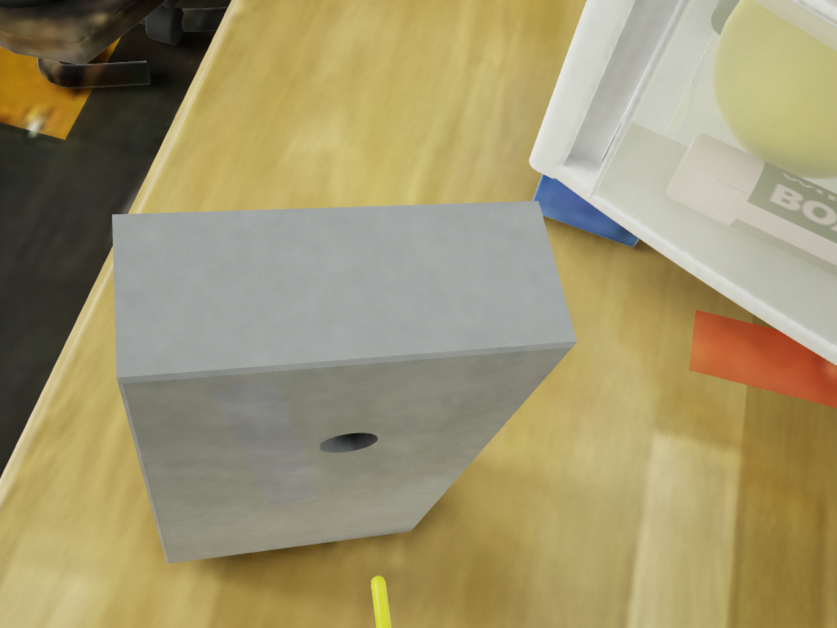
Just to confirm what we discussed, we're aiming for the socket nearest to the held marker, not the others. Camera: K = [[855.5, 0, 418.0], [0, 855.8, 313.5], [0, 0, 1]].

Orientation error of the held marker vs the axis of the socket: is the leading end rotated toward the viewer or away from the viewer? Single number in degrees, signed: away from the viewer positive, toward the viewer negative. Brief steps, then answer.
If it were straight, the held marker would be seen about 82° from end-on
It's seen about 88° from end-on
Its rear end leans 88 - 82 = 6° away from the viewer, so its leading end points toward the viewer
Answer: -6

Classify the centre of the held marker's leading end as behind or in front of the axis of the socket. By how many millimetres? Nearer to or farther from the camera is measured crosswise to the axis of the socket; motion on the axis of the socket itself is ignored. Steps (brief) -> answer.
Leading end at (377, 575), socket at (348, 443)
Gap along the axis ≈ 22.8 mm
Pushed straight in, it lands at (358, 448)
Its miss has a component of 6.7 px away from the viewer
Scale that way ≈ 1.61 px/mm
Offset = 6.7 / 1.61 = 4.2 mm
Answer: behind, 4.2 mm
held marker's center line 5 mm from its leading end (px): (381, 606)
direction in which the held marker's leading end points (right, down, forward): [-0.15, -0.94, 0.31]
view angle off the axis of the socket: 73°
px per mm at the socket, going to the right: 5.6
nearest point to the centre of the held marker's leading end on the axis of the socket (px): (367, 573)
